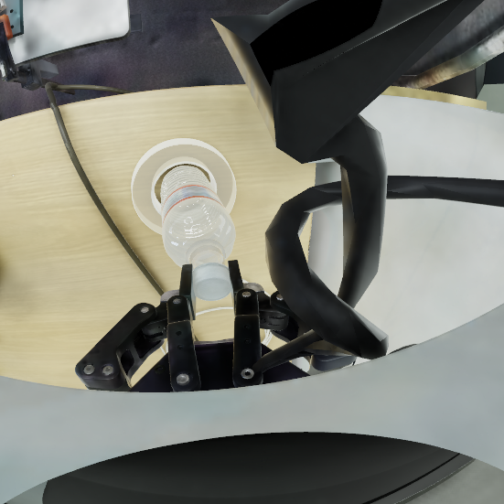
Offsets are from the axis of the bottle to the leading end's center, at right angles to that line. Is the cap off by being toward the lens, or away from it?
Away from the lens, 2.2 mm.
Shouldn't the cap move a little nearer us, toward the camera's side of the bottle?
Yes
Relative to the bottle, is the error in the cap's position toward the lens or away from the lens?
Away from the lens
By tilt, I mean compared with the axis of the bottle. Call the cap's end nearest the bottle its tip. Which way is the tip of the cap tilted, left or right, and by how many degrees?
Right, 9 degrees
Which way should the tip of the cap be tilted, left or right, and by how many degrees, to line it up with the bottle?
Left, 9 degrees
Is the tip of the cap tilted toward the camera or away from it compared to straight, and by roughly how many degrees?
Toward the camera, 13°
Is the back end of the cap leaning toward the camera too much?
No
